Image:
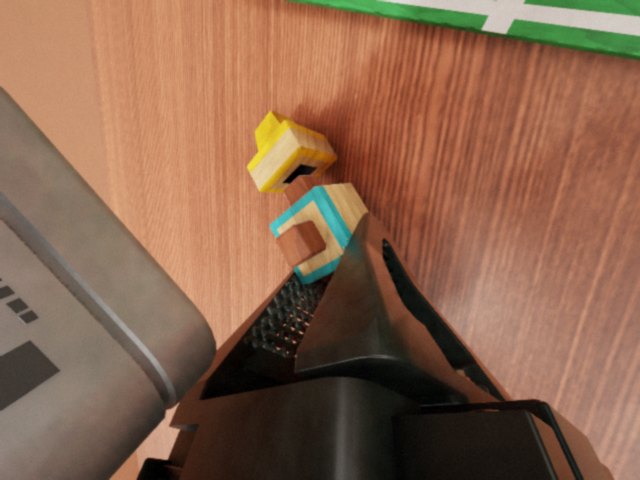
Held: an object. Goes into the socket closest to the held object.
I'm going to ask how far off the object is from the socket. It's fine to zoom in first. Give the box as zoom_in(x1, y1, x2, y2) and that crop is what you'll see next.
zoom_in(210, 100, 370, 260)
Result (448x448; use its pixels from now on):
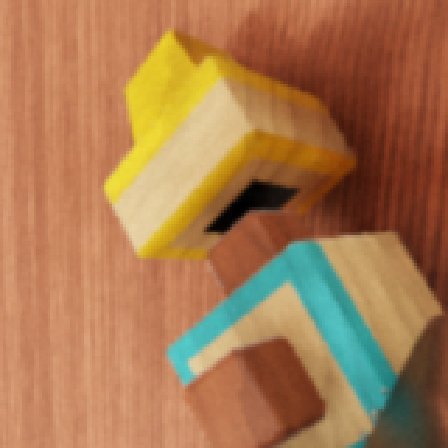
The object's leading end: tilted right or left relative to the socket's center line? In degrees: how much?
left, 1°
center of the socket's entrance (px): [252, 210]
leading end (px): [247, 229]
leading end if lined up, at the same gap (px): [268, 238]
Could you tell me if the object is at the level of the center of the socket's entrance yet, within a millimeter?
no
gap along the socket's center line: 5.9 mm
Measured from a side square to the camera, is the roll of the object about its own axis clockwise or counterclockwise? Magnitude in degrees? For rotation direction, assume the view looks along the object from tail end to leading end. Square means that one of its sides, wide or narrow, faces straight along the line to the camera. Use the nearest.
counterclockwise, 33°
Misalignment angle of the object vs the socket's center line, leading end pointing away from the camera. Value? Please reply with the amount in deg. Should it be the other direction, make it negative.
-6
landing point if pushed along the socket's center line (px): [232, 200]
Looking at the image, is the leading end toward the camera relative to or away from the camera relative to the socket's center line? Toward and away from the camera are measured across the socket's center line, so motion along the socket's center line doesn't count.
toward
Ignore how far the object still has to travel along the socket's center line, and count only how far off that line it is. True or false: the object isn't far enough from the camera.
True
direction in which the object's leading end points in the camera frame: [-0.50, -0.86, 0.07]
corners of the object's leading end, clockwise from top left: [196, 255], [249, 205], [297, 204], [246, 249]
